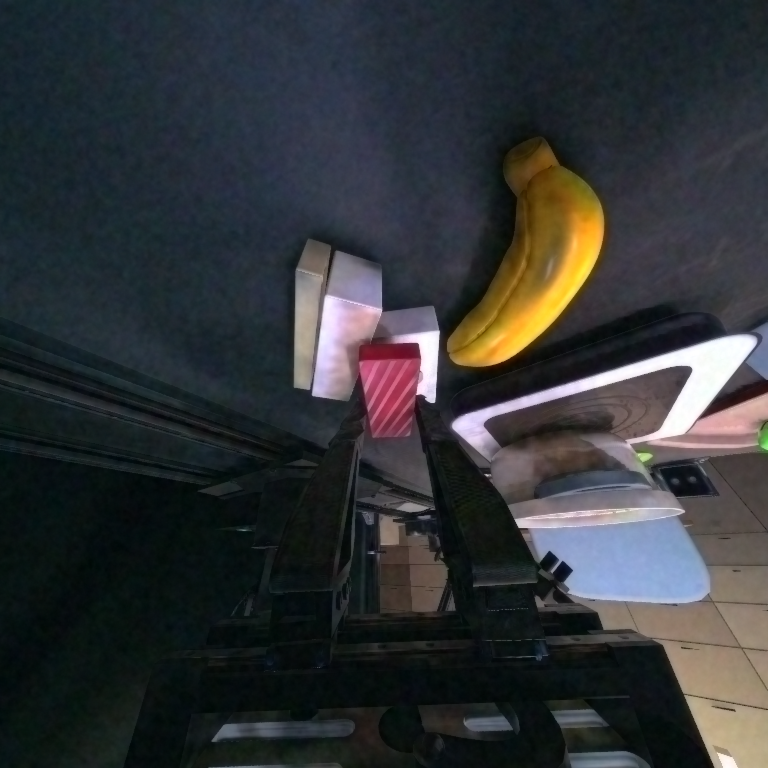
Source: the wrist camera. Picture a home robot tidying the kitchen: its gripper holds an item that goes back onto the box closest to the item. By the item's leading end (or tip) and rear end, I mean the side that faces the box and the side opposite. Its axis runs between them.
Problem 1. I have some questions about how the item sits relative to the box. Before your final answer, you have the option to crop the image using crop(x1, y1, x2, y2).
crop(320, 320, 440, 440)
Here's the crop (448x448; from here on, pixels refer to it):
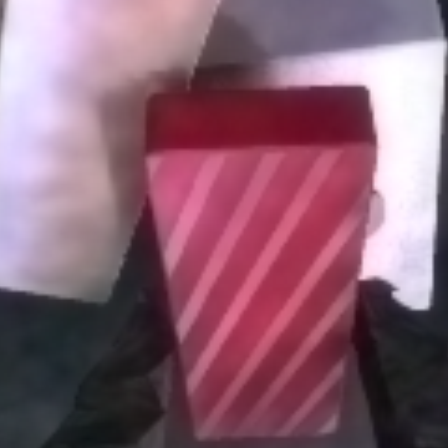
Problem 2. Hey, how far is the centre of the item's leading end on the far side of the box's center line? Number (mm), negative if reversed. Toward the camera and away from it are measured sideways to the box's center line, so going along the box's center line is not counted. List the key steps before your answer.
Leading end at (261, 273), box at (328, 217)
Gap along the axis ≈ 17.6 mm
Pushed straight on, it lands at (257, 180)
Its miss has a component of 42.4 px closer to the camera
Scale that way ≈ 3.87 px/mm
Offset = 42.4 / 3.87 = 11.0 mm
Answer: -11.0
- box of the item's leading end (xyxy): [143, 80, 370, 391]
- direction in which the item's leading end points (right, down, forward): [-0.03, -0.81, 0.58]
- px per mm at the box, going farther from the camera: 3.7
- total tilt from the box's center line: 1°
